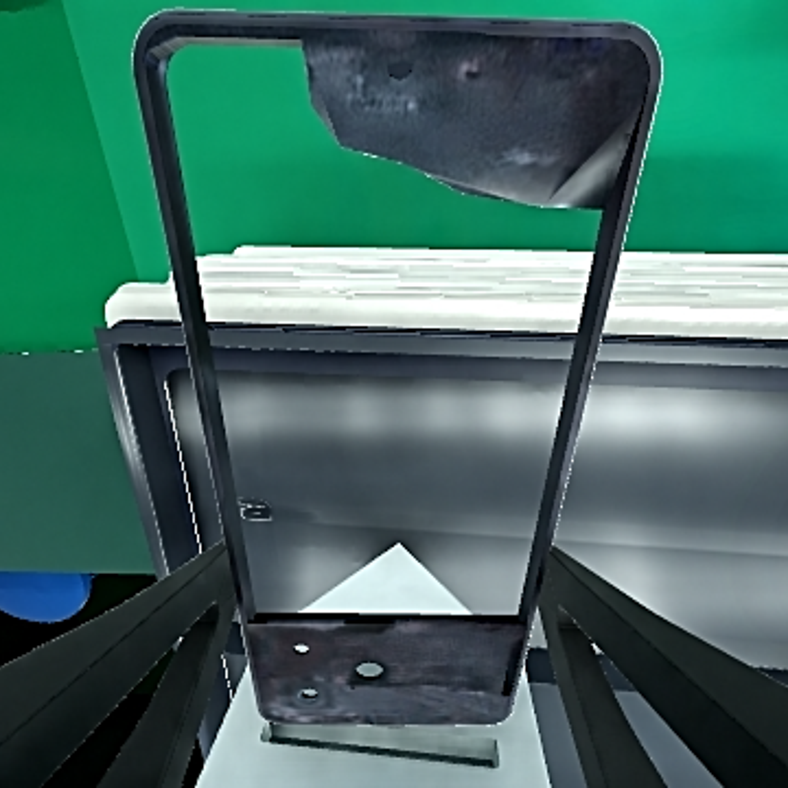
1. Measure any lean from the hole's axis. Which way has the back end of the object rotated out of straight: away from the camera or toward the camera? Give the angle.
Toward the camera, 3°

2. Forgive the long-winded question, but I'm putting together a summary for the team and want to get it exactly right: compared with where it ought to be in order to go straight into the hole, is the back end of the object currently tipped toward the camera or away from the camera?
Toward

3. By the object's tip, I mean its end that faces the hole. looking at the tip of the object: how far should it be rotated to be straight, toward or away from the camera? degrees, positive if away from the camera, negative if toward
-3°

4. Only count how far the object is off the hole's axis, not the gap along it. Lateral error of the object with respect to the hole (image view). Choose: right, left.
Right

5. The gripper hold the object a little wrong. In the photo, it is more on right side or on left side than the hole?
Right side

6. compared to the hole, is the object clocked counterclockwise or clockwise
counterclockwise

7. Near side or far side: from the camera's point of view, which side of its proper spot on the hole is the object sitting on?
Near side

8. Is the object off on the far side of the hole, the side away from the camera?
No

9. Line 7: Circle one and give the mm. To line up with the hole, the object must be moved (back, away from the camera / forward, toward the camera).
Back, away from the camera, 2.5 mm
